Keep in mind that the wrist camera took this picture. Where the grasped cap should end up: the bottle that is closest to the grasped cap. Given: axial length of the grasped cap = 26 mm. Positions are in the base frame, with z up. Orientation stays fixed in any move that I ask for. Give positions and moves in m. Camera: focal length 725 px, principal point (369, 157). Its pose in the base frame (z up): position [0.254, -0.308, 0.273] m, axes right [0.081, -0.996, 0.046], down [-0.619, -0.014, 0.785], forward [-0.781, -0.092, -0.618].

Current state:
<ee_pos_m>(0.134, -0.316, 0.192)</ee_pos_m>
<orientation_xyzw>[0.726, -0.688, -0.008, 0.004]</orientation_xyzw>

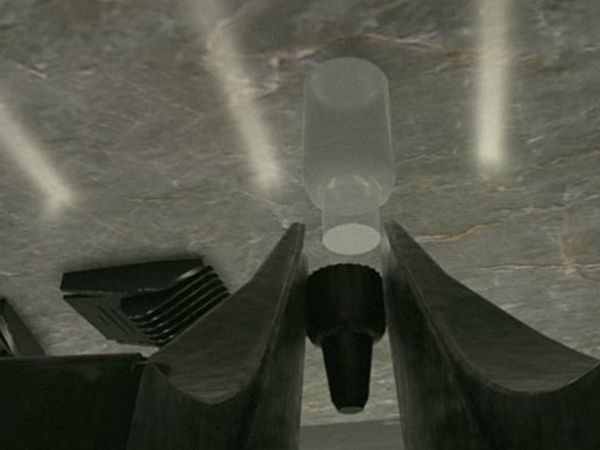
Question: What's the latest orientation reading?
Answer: [0.726, -0.688, -0.008, 0.004]
